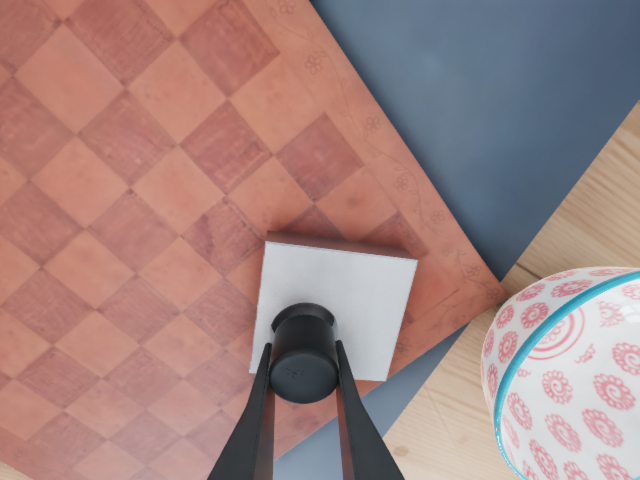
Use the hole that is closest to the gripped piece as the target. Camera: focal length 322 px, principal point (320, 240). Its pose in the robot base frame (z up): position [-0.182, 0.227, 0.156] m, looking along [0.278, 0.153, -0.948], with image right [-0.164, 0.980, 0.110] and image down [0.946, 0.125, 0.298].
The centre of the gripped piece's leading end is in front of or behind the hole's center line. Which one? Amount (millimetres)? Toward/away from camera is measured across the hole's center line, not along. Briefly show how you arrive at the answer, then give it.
Leading end at (304, 339), hole at (304, 333)
Gap along the axis ≈ 4.5 mm
Pushed straight in, it lands at (304, 333)
Its miss has a component of 0.4 px away from the viewer
Scale that way ≈ 1.79 px/mm
Offset = 0.4 / 1.79 = 0.2 mm
Final answer: behind, 0.2 mm
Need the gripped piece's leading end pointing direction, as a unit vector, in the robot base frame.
[-0.10, 0.06, -0.99]
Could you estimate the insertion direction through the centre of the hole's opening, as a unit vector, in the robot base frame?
[0.00, 0.00, -1.00]
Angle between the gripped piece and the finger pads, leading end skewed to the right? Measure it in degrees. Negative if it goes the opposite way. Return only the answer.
0
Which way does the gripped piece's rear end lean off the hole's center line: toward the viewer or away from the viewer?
away
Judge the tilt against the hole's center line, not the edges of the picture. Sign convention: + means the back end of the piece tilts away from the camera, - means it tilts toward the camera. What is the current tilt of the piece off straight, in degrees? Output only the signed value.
+5
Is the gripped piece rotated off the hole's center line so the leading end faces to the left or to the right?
right
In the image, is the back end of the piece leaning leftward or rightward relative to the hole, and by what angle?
Leftward, 5°
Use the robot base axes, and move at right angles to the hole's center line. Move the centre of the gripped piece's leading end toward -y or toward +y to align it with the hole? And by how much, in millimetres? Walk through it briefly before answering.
Move to the right ≈ 0.2 mm, along [-0.24, 0.97, 0.00]
Move away from the viewer ≈ -0.2 mm, along [0.97, 0.24, 0.00]
y: 0.2 × 0.97 + -0.2 × 0.24 = 0.1 mm
Final answer: +y, 0.1 mm
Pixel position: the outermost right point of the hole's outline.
(338, 328)
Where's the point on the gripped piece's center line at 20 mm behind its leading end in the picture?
(304, 371)
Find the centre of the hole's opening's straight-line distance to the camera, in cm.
16.2 cm
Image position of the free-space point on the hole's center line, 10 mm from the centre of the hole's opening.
(305, 346)
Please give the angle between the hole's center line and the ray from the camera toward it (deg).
34 deg
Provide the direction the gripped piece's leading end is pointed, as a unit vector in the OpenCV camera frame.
[-0.03, -0.38, 0.92]
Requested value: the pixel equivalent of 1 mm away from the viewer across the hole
1.8
